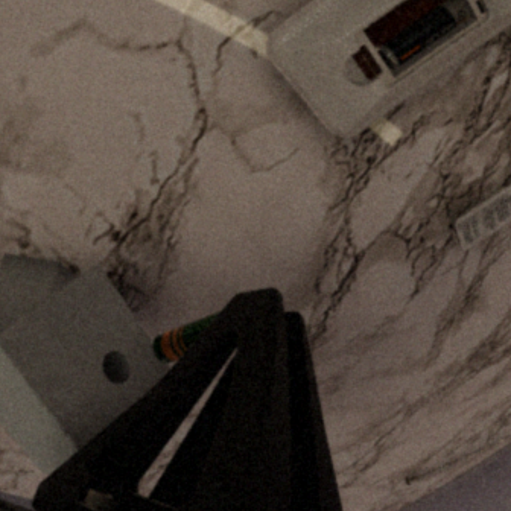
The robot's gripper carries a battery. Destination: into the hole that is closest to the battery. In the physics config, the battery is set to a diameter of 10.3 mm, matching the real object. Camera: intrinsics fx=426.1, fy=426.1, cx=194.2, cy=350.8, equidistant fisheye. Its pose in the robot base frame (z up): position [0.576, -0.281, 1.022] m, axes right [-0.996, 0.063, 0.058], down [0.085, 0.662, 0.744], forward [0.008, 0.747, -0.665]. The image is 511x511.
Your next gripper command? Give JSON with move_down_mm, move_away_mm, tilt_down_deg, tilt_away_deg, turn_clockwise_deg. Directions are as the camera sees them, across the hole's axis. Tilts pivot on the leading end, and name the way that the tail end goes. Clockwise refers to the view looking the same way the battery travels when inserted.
{"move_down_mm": 0.3, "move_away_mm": -6.7, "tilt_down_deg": -1, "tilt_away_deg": -1, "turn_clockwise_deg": 0}

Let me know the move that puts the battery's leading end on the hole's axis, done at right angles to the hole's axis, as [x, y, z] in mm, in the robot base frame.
[4.1, -2.7, 4.6]

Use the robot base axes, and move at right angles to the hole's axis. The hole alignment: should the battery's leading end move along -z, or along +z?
+z

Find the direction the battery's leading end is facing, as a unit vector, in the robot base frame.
[0.75, 0.59, -0.30]

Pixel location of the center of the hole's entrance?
(116,367)

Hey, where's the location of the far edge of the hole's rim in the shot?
(128,363)

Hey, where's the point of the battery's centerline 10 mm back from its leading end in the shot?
(182,342)

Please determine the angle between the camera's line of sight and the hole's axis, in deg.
37.9

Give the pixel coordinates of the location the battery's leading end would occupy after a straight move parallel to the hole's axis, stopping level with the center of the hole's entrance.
(129,361)
